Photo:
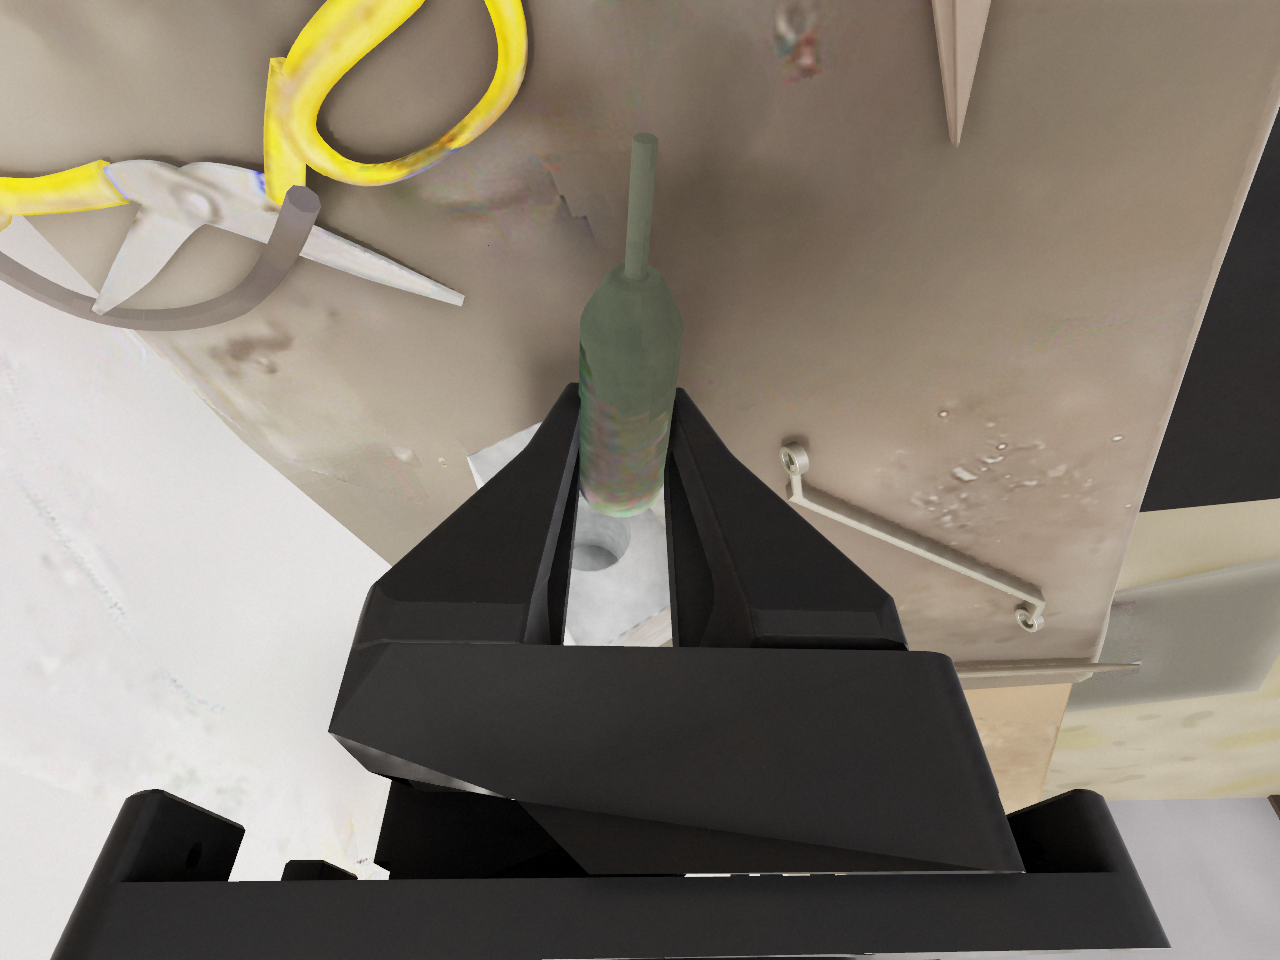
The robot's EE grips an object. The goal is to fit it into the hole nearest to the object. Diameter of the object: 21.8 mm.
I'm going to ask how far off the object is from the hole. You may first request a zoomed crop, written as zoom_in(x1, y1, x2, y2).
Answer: zoom_in(360, 160, 850, 650)
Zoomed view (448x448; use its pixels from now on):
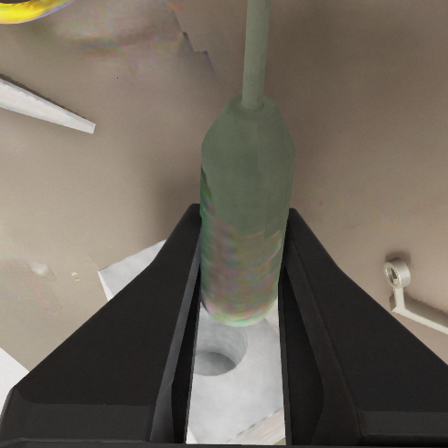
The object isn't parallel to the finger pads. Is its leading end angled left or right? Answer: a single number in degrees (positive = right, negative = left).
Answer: 0
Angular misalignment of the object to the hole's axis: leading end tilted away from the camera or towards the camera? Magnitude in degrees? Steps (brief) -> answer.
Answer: If it were straight, the object would be seen about 27° from end-on
It's seen about 40° from end-on
Its back end leans 40 - 27 = 13° away from the camera, so its leading end points towards the camera
=> towards, 13°
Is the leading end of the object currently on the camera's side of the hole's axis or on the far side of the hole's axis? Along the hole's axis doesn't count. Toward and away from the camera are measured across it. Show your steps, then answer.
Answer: Leading end at (237, 298), hole at (210, 340)
Gap along the axis ≈ 25.4 mm
Pushed straight in, it lands at (233, 334)
Its miss has a component of 6.9 px away from the camera
Scale that way ≈ 2.91 px/mm
Offset = 6.9 / 2.91 = 2.4 mm
=> far side
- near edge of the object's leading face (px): (236, 328)
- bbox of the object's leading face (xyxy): [200, 271, 274, 328]
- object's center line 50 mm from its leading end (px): (248, 146)
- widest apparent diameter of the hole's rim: 75 px
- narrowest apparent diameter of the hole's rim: 69 px
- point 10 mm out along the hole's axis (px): (210, 327)
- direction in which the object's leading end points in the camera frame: [-0.07, 0.65, 0.76]
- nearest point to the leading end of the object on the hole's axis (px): (210, 304)
